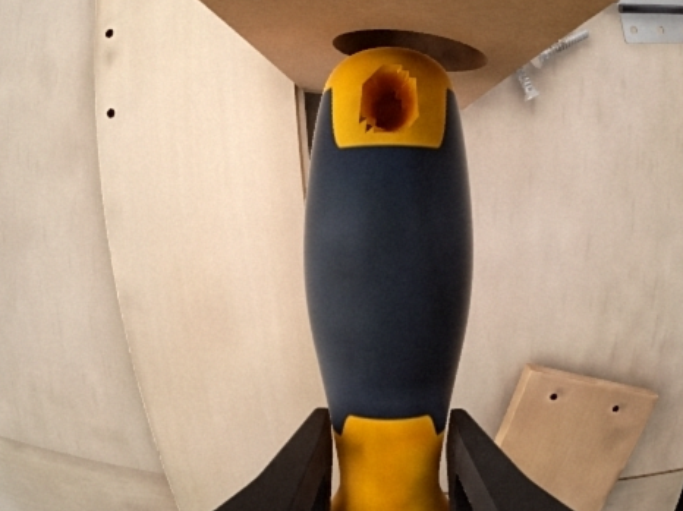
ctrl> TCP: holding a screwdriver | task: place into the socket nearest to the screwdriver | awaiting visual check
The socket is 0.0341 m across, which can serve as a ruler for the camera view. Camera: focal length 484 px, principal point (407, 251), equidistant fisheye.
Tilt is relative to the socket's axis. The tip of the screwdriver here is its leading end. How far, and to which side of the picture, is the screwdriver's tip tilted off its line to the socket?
6° to the left

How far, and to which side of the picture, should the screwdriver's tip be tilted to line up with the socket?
6° to the right

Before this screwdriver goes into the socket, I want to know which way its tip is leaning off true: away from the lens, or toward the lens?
Away from the lens

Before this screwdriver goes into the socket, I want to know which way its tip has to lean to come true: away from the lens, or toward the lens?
Toward the lens

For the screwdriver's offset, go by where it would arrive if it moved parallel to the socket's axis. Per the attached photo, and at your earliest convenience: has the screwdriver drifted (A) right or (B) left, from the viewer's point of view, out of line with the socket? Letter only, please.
B

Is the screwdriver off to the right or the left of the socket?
It's off to the left.
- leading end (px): (389, 55)
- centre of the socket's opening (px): (410, 53)
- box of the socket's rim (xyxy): [332, 29, 488, 71]
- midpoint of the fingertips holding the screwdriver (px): (389, 428)
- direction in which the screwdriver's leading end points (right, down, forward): [0.00, -1.00, -0.03]
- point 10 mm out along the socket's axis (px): (404, 98)
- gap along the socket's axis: 1.0 mm
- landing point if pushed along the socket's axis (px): (390, 50)
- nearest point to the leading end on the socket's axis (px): (409, 57)
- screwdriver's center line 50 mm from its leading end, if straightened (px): (361, 285)
